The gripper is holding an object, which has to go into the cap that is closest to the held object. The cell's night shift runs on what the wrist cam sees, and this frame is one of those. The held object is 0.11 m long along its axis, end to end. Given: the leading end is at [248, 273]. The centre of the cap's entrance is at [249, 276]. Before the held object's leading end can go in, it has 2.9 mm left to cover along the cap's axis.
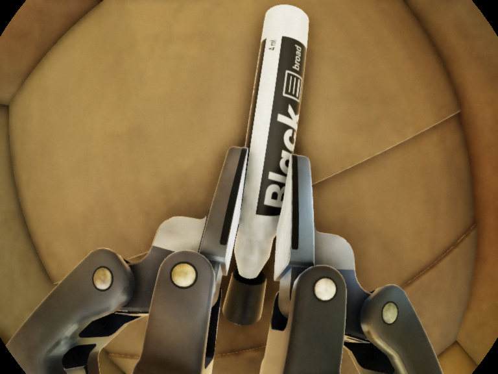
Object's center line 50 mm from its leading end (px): [268, 151]
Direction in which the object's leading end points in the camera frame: [-0.15, 0.98, 0.15]
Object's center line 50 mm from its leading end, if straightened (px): [270, 151]
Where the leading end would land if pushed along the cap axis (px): [247, 278]
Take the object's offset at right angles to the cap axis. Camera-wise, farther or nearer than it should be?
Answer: Nearer
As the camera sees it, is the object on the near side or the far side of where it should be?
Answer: the near side
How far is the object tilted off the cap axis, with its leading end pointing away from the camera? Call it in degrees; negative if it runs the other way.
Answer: 1
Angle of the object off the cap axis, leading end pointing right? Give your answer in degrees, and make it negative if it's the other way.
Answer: 1
